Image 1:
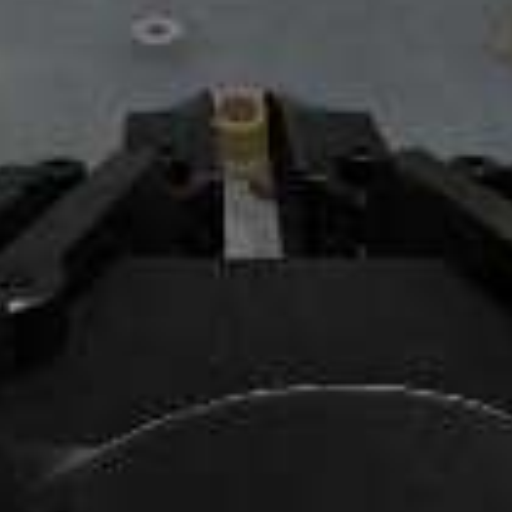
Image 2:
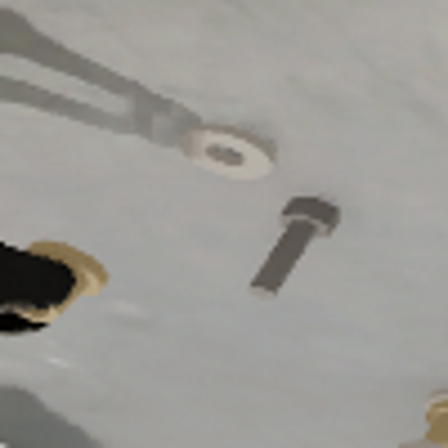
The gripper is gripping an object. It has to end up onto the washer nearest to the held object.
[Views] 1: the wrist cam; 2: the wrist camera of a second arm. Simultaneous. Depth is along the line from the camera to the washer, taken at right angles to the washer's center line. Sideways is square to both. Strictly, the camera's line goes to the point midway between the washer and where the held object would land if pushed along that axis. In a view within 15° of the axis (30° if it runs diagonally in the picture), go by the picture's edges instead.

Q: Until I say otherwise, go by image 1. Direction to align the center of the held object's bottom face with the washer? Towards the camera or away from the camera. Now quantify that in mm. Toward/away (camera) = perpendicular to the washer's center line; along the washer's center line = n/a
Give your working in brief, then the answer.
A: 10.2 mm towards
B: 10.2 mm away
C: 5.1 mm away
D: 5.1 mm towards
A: Image 1: leading end at [237, 151], washer at [209, 241]
Image 2: leading end at [68, 264], washer at [225, 155]
Let g be the gap along the axis, d the offset away from image 1's camera, and s the offset to the right in image 1
s ≈ 4.6 mm
In image 1 it looks 14.3 mm out along the axis: 0.78 g + 0.62 d - 0.01 s = 14.3
In image 2 it looks -10.2 mm across the axis (right is positive): 1.0 d - 0.01 s = -10.2
Solving: g = 26.5 mm, d = -10.2 mm
Answer: B
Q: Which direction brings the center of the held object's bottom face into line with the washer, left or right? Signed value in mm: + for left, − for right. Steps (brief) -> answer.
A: Leading end at [237, 151], washer at [209, 241]
Gap along the axis ≈ 26.5 mm
Pushed straight on, it lands at [234, 281]
Its miss has a component of 25.5 px right
Scale that way ≈ 5.57 px/mm
Offset = 25.5 / 5.57 = 4.6 mm
Answer: 4.6
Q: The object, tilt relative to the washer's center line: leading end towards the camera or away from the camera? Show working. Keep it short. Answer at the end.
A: Leading end at [237, 151]
10 mm back along its center line: [238, 104]
If it were straight, that would be at [238, 99]
The difference has a component of 4.5 px towards the camera
At about 3.42 px/mm, that's 4.5 / 3.42 = 1.3 mm
Its back end leans asin(1.3 / 10) = 7° that way, so its leading end points away from the camera
Answer: away
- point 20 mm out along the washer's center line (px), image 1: [211, 147]
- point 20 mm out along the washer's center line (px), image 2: [160, 245]
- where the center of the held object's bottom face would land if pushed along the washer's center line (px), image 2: [160, 143]
